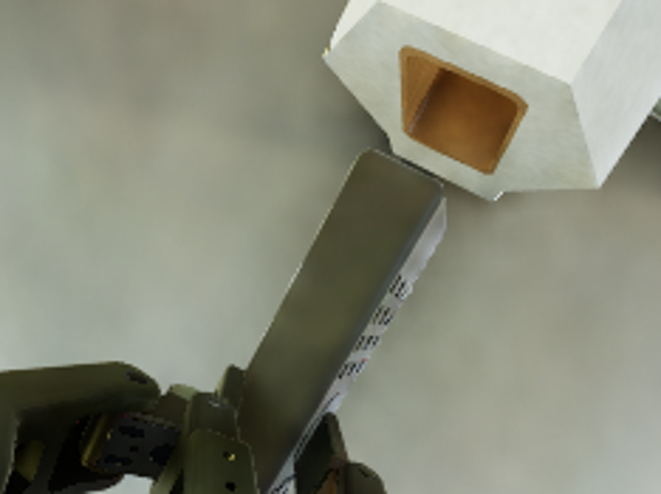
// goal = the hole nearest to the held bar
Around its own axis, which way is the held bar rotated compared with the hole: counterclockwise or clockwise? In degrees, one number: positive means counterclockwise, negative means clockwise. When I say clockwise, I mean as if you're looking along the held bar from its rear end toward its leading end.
5
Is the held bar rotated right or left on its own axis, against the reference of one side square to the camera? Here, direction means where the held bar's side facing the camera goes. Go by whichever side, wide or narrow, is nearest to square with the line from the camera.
Left
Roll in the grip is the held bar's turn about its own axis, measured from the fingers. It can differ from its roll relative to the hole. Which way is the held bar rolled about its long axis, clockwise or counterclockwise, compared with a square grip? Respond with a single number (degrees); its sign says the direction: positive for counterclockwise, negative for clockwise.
25
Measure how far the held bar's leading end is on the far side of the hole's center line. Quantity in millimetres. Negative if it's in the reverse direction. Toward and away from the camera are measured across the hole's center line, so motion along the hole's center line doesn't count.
1
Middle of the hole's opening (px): (453, 121)
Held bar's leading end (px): (412, 187)
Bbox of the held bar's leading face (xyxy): [365, 141, 449, 222]
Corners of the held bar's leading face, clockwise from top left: (365, 141), (447, 181), (449, 222), (388, 191)
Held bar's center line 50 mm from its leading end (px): (330, 331)
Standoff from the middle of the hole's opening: 20 mm
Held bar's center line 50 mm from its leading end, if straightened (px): (332, 332)
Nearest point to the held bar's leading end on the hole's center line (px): (416, 188)
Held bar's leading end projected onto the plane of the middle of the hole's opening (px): (449, 120)
